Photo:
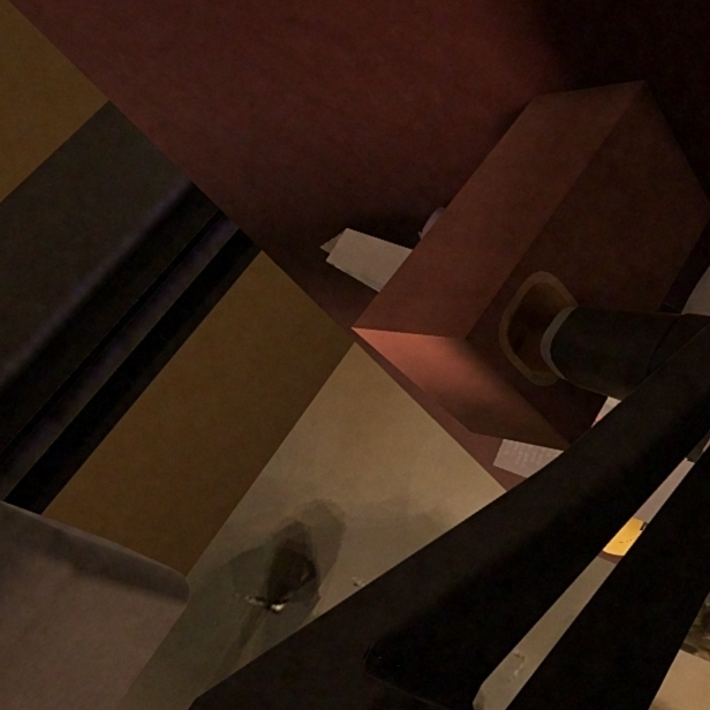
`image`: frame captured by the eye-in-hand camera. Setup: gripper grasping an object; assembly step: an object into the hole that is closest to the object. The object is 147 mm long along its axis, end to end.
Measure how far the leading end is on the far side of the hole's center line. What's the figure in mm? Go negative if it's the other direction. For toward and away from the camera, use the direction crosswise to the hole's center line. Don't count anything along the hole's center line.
2

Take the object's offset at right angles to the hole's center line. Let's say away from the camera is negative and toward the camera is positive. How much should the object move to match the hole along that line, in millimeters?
+2 mm

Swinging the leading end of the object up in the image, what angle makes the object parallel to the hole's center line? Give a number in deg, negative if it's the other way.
-5

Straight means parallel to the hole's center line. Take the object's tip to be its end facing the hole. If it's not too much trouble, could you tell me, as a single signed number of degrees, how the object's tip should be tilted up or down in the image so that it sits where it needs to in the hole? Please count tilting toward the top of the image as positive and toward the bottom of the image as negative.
-5°

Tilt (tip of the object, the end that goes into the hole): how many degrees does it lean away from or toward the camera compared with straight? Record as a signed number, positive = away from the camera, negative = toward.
2°

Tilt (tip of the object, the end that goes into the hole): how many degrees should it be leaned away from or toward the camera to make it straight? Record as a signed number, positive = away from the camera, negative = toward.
-2°

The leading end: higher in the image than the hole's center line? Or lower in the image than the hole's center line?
lower

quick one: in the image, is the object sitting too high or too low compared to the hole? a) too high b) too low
b

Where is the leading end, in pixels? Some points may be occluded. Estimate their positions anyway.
[566, 343]

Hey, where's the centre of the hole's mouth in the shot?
[544, 329]

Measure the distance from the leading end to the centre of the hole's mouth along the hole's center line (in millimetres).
3 mm

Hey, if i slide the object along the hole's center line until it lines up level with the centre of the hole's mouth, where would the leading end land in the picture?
[554, 341]
